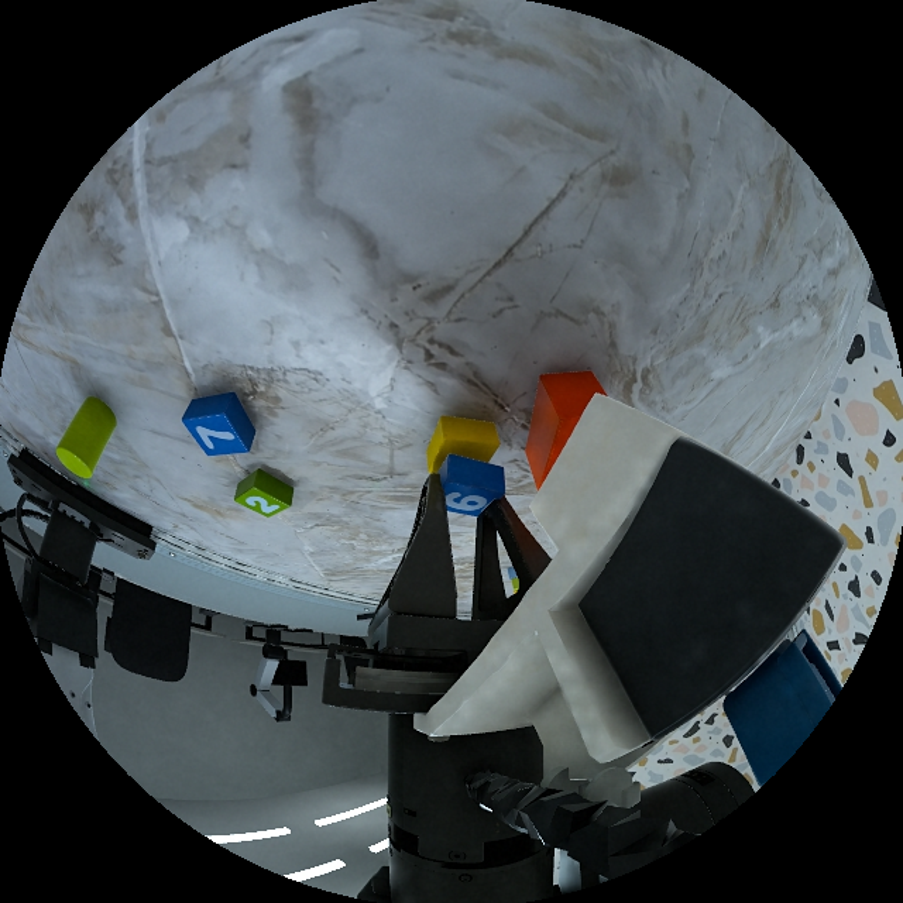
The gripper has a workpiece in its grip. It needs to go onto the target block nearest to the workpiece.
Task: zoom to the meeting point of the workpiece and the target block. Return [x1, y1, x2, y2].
[400, 400, 550, 550]
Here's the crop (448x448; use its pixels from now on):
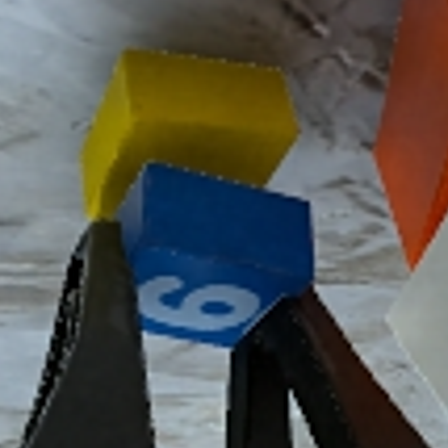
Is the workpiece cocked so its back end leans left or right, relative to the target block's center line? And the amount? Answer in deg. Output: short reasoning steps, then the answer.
Leading end at [198, 222]
10 mm back along its center line: [197, 275]
If it were straight, that would be at [208, 275]
The difference has a component of 10.5 px left
At about 6.33 px/mm, that's 10.5 / 6.33 = 1.7 mm
Its back end leans asin(1.7 / 10) = 10° that way, so its leading end points right
Answer: 10° left
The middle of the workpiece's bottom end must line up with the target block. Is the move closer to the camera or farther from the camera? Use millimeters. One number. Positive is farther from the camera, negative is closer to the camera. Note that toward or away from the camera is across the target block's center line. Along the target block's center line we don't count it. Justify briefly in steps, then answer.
Leading end at [198, 222], target block at [190, 180]
Gap along the axis ≈ 6.4 mm
Pushed straight on, it lands at [192, 191]
Its miss has a component of 11.2 px farther from the camera
Scale that way ≈ 3.44 px/mm
Offset = 11.2 / 3.44 = 3.3 mm
Answer: -3.3
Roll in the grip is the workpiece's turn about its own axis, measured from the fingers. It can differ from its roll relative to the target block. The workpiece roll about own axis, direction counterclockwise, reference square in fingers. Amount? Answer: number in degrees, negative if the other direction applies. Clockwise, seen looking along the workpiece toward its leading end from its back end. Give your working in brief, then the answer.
Across its leading end, its midline runs from [117, 203] to [275, 240]
Square in the fingers, that would run from [117, 204] to [275, 240]
So it's rolled about 1° clockwise
Answer: -1
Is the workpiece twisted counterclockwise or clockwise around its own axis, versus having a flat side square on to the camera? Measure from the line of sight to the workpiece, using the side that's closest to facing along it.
clockwise
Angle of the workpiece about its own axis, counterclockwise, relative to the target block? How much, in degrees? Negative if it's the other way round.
-2
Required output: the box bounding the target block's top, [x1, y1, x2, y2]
[84, 115, 303, 233]
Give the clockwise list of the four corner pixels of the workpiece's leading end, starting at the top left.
[147, 155], [314, 197], [240, 278], [92, 245]
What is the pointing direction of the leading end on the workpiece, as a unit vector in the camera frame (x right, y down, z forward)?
[0.04, -0.80, 0.60]
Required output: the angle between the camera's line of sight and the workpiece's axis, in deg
57
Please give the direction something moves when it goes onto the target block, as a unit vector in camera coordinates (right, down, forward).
[-0.13, -0.79, 0.60]
